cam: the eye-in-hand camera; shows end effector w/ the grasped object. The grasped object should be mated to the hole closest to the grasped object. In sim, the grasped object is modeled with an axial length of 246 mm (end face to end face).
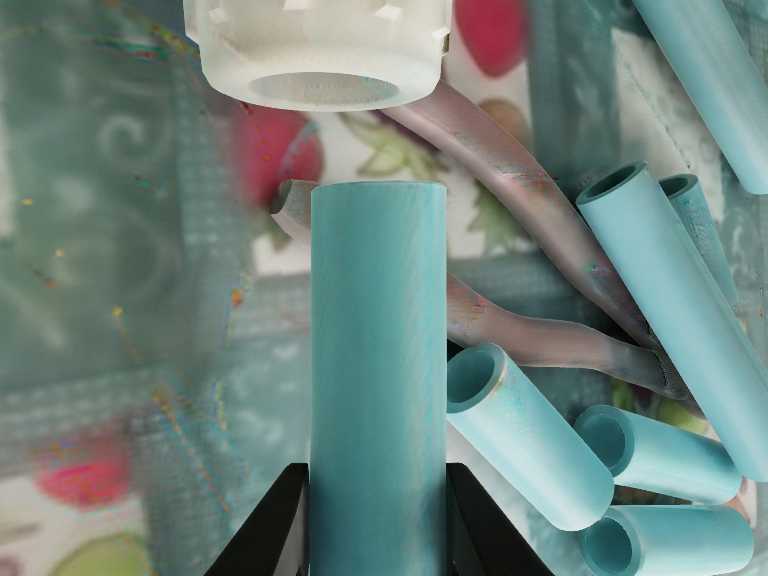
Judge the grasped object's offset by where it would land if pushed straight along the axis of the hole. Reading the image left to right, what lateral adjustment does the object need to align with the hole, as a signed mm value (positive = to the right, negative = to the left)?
-8.4 mm
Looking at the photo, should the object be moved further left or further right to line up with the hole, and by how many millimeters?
Further left, 8.4 mm
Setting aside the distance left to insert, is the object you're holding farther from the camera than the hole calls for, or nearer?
Farther
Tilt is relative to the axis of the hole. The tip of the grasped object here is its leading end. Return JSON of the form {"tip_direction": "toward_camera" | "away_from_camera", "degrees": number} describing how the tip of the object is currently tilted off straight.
{"tip_direction": "away_from_camera", "degrees": 3}
